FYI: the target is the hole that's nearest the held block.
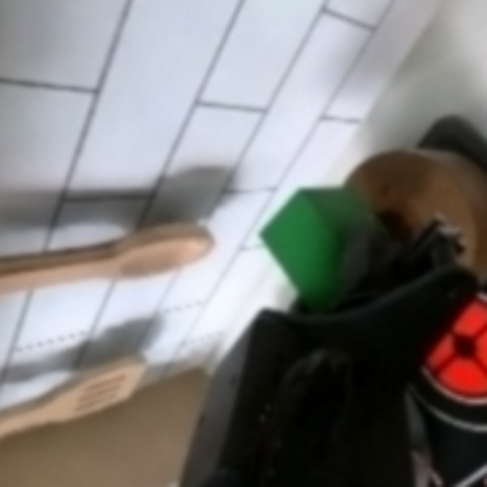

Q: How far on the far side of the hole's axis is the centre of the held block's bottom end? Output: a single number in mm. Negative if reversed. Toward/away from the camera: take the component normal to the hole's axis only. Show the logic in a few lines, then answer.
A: Leading end at x=359, y=241, hole at x=396, y=236
Gap along the axis ≈ 27.4 mm
Pushed straight in, it lands at x=394, y=233
Its miss has a component of 0.7 px further from the camera
Scale that way ≈ 1.86 px/mm
Offset = 0.7 / 1.86 = 0.4 mm
Answer: 0.4
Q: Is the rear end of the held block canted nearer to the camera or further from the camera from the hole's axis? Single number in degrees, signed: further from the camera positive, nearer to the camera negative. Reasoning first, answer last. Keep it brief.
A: If it were straight, the held block would be seen about 37° from end-on
It's seen about 31° from end-on
Its rear end leans 37 - 31 = 6° nearer to the camera, so its leading end points further from the camera
Answer: -6
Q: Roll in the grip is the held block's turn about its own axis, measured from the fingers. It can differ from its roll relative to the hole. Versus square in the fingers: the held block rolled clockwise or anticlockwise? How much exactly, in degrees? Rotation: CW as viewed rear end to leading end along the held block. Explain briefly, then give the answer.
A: Across its leading end, its midline runs from x=333, y=205 to x=387, y=278
Square in the fingers, that would run from x=330, y=209 to x=390, y=275
So it's rolled about 7° clockwise
Answer: Clockwise, 7 deg
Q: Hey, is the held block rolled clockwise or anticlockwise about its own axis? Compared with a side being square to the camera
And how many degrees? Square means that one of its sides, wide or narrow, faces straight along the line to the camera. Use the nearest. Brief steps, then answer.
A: Across its leading end, its midline runs from x=333, y=205 to x=387, y=278
Square to the camera, that would run from x=348, y=196 to x=370, y=286
So it's rolled about 26° anticlockwise
Answer: Anticlockwise, 26 deg
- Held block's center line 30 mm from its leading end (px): x=318, y=251
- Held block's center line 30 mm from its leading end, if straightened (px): x=311, y=252
